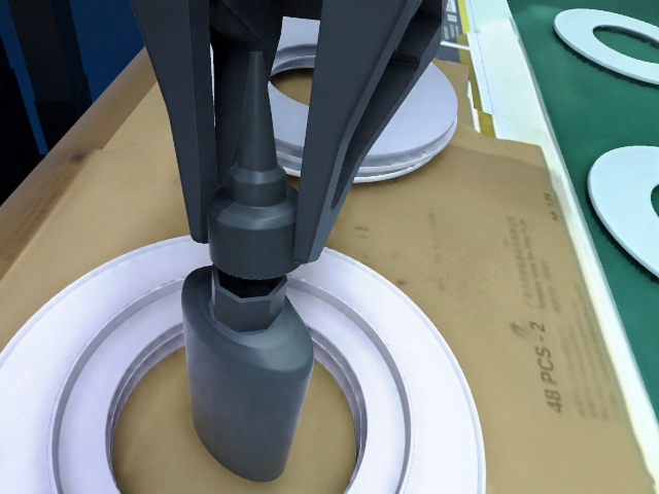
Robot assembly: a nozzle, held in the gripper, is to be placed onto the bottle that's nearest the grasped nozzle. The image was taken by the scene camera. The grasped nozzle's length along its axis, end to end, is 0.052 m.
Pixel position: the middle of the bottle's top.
[249, 273]

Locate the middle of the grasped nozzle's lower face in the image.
[258, 252]

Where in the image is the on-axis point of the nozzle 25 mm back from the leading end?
[257, 167]

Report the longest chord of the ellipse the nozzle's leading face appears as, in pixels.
96

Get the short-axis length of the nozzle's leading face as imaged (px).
51

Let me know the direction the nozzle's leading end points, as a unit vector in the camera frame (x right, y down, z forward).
[-0.07, 0.85, 0.52]

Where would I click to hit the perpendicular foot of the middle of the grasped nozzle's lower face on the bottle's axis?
[250, 262]

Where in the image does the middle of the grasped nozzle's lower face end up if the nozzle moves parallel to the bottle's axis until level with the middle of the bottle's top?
[257, 262]

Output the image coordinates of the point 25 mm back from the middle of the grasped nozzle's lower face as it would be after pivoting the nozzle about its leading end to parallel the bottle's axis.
[264, 181]

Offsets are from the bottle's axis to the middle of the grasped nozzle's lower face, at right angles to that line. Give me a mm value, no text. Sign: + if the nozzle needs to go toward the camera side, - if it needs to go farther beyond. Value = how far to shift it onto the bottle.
4.0

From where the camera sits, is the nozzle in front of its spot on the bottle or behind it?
behind

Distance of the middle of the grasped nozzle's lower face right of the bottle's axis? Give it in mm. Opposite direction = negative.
+1.9

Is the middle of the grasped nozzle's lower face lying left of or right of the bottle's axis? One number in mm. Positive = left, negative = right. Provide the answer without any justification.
-1.9

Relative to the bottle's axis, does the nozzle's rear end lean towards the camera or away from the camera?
Away

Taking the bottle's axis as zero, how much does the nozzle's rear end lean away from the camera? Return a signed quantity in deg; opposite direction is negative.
+15

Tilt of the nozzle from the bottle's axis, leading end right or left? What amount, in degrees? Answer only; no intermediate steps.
4 deg right
